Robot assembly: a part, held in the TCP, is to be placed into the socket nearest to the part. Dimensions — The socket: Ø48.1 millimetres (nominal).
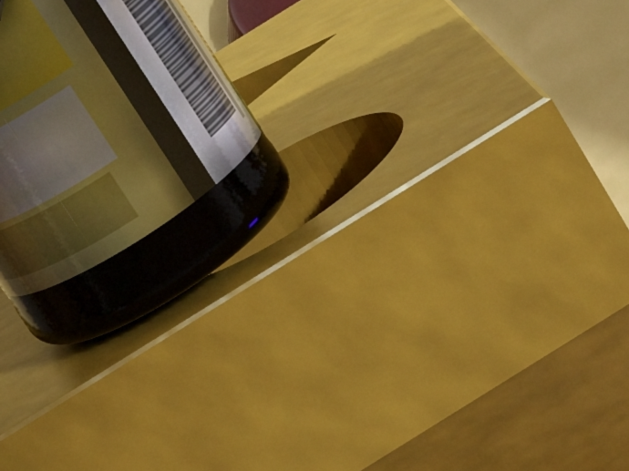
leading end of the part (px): [170, 266]
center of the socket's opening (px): [272, 197]
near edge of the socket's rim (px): [296, 229]
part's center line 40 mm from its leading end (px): [28, 52]
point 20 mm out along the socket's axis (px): [205, 92]

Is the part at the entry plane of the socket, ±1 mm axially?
yes
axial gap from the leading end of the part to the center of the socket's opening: 0.9 mm
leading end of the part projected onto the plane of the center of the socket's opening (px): [173, 270]

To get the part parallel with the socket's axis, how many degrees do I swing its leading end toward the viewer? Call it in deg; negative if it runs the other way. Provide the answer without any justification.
-2

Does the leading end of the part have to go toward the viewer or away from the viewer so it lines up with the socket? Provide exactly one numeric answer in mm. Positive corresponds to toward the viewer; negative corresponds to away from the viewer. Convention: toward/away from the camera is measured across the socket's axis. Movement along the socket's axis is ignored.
-5.5

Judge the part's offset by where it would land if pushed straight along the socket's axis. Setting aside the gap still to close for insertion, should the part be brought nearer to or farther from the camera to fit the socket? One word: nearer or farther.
farther

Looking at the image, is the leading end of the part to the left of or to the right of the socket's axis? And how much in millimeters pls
left, 19.3 mm

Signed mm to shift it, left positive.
-19.3 mm
